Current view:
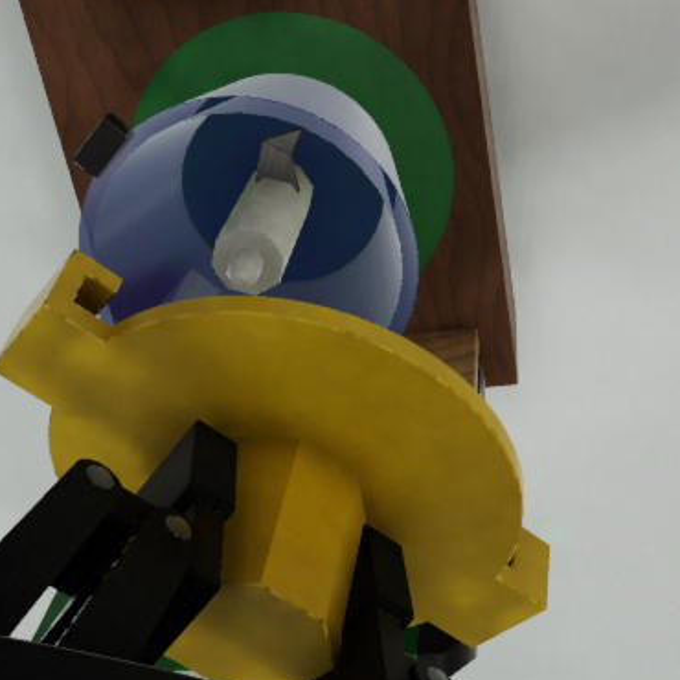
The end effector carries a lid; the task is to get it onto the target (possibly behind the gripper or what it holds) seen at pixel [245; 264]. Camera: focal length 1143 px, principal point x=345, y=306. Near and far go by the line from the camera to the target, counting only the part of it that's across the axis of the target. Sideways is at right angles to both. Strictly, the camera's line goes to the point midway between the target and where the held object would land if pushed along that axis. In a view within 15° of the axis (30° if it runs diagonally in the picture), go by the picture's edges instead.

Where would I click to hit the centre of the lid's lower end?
x=297, y=433
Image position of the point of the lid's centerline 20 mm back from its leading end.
x=267, y=538
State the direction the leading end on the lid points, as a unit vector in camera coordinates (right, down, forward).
[0.17, -0.65, 0.74]
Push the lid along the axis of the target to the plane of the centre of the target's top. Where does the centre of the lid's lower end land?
x=342, y=277
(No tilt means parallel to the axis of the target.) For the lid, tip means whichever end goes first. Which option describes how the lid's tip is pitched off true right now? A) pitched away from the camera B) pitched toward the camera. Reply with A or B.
B
